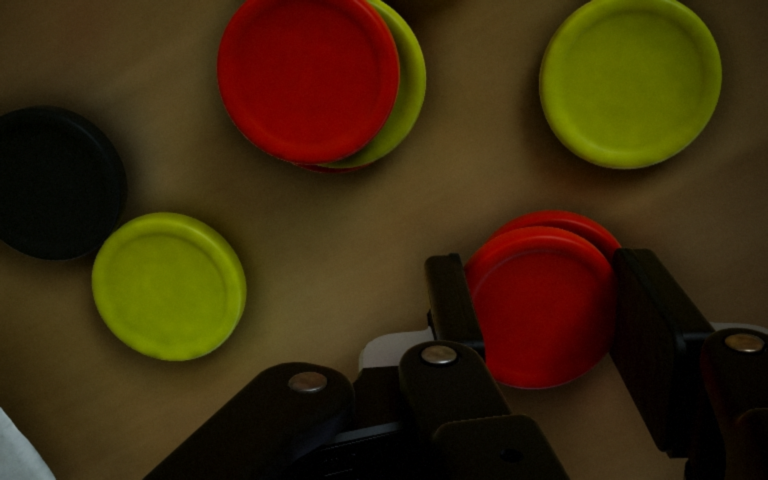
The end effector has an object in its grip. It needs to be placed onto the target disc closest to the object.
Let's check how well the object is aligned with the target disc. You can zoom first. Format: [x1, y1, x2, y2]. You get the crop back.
[420, 140, 750, 470]
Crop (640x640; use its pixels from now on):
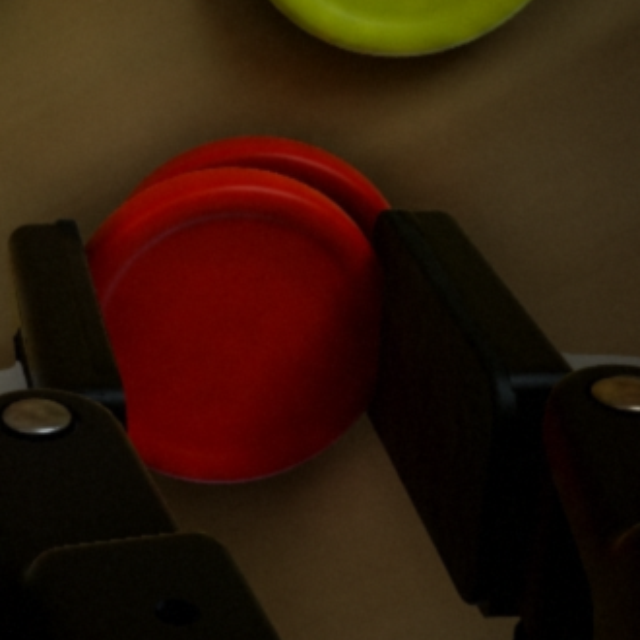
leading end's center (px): (220, 316)
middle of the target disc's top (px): (255, 301)
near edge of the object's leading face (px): (198, 167)
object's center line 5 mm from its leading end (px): (229, 338)
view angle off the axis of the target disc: 23°
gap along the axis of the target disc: 4.2 mm
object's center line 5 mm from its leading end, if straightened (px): (223, 337)
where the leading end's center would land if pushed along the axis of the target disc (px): (218, 299)
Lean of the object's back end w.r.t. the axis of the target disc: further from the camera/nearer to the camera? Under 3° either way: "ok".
ok
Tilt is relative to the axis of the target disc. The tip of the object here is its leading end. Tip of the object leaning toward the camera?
Yes
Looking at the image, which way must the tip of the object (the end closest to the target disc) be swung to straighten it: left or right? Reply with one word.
right
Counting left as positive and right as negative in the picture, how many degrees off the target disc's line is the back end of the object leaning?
-7°
